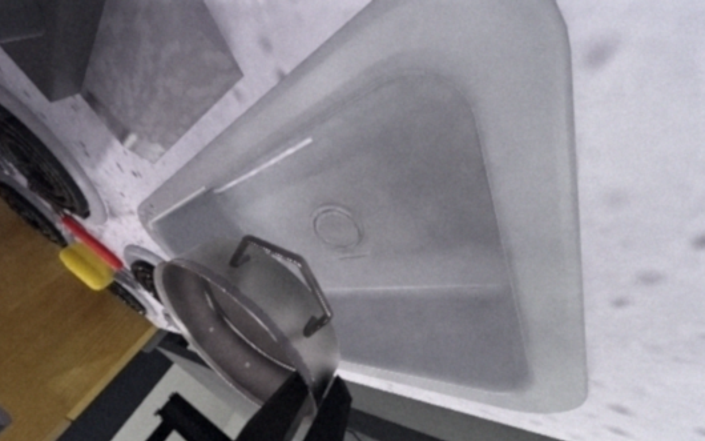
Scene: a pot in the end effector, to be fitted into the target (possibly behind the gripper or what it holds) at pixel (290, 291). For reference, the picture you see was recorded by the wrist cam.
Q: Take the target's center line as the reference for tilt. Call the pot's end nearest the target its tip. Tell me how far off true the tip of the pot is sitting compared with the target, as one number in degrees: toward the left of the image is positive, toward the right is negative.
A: -9°
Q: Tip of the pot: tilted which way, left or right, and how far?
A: 9° to the right
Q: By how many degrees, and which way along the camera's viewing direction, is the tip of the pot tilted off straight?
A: 4° away from the camera
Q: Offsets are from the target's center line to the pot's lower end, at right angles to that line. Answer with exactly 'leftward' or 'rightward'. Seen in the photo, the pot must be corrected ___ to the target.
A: rightward
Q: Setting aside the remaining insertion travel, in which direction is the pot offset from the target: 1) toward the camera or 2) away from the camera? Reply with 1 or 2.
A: 1
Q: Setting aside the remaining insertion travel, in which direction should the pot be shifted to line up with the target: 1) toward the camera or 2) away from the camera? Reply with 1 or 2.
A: 2
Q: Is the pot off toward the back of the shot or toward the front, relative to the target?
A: Toward the front
